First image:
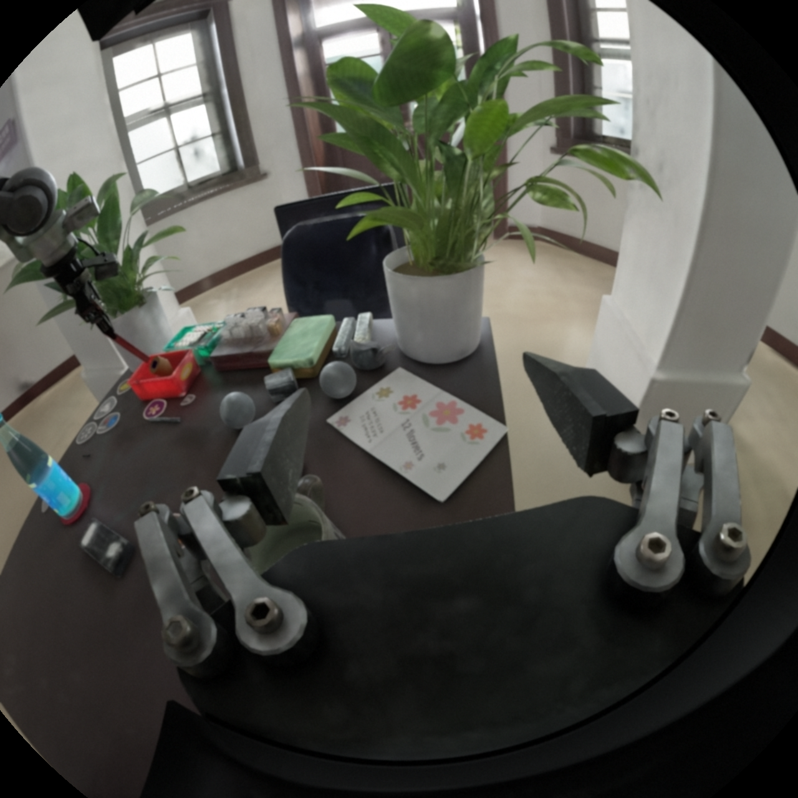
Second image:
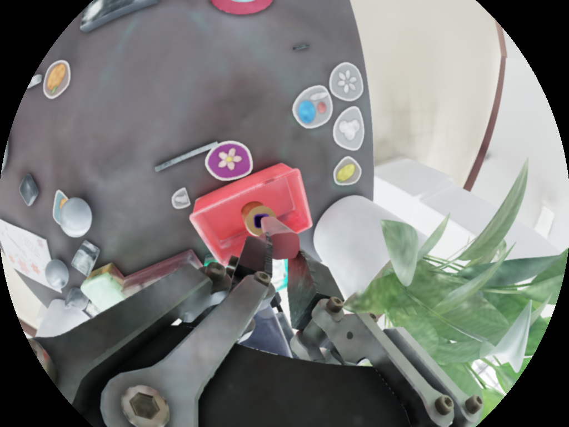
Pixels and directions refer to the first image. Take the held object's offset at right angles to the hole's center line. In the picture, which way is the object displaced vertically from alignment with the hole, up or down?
Up
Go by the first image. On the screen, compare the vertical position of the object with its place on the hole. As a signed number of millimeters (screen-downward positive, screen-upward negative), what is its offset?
-4 mm
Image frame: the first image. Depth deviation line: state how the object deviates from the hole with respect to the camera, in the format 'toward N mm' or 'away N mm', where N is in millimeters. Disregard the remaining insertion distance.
away 4 mm
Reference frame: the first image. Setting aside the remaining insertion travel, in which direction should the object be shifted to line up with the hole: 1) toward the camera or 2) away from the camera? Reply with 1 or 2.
1
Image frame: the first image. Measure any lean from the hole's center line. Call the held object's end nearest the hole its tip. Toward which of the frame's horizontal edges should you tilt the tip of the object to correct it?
Toward the top edge
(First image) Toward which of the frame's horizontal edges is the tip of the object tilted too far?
Toward the bottom edge
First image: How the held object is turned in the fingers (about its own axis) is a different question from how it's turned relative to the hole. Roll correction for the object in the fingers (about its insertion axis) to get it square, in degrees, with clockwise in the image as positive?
28.1°
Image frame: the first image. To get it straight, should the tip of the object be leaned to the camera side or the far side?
Lean it 7.7° to the camera side.
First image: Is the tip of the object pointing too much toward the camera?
No
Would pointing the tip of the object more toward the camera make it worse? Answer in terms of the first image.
No
